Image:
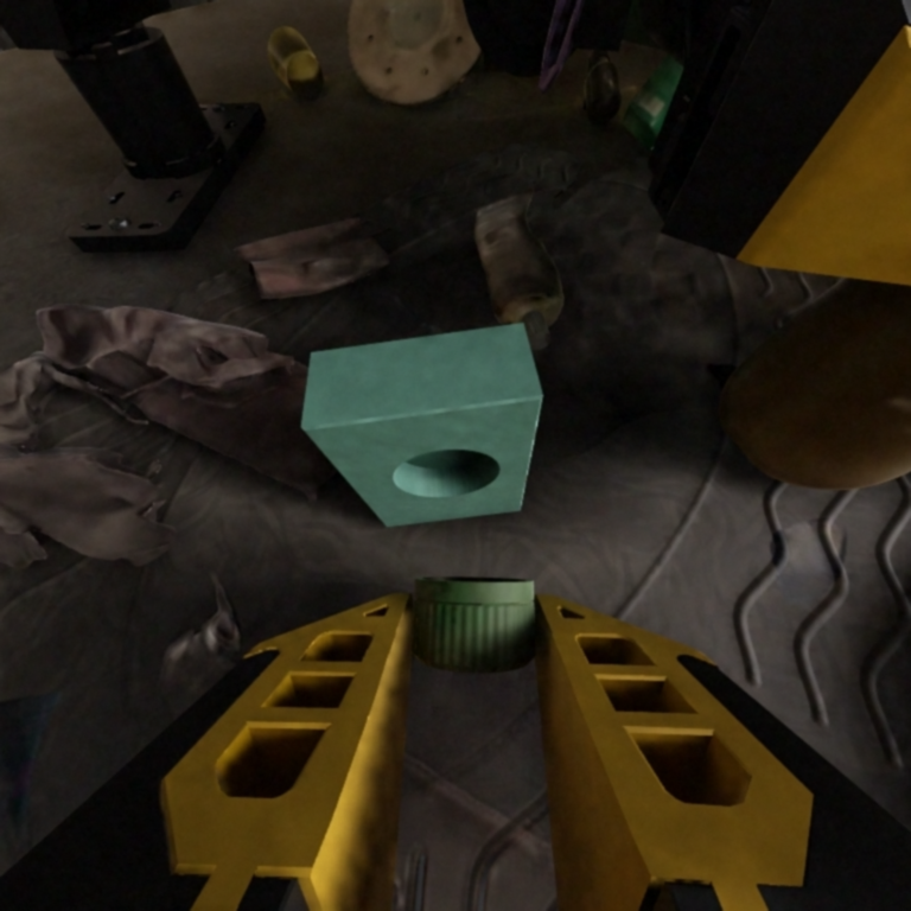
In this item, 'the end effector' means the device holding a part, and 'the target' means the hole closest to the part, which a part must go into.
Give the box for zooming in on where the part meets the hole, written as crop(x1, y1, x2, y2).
crop(230, 420, 560, 750)
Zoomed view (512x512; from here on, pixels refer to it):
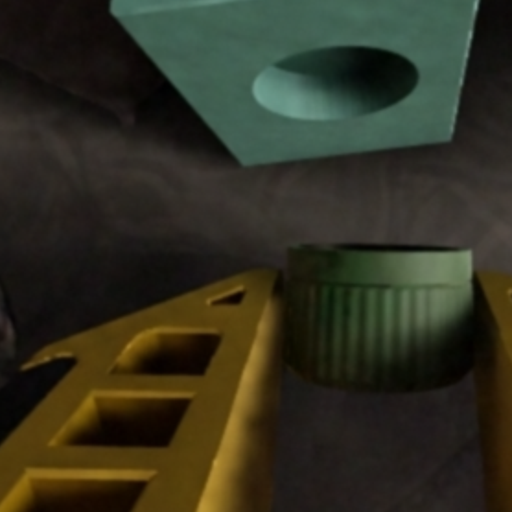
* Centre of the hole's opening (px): x=336, y=87
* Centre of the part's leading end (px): x=377, y=247
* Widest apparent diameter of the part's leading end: 183 px
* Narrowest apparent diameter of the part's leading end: 8 px
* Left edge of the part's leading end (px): x=287, y=245
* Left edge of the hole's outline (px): x=254, y=96
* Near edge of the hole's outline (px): x=331, y=46
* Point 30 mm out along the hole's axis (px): x=353, y=259
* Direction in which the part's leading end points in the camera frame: [0.02, -0.96, 0.29]
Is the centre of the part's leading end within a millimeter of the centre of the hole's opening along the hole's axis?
No
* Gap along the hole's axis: 28.6 mm
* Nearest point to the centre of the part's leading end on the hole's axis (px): x=352, y=250
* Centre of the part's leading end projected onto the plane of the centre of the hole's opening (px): x=359, y=84
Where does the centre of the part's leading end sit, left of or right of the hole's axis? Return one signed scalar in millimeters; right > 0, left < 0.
+4.1
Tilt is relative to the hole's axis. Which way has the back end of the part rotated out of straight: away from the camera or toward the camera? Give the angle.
Away from the camera, 12°
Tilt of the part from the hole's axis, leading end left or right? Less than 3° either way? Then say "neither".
Right
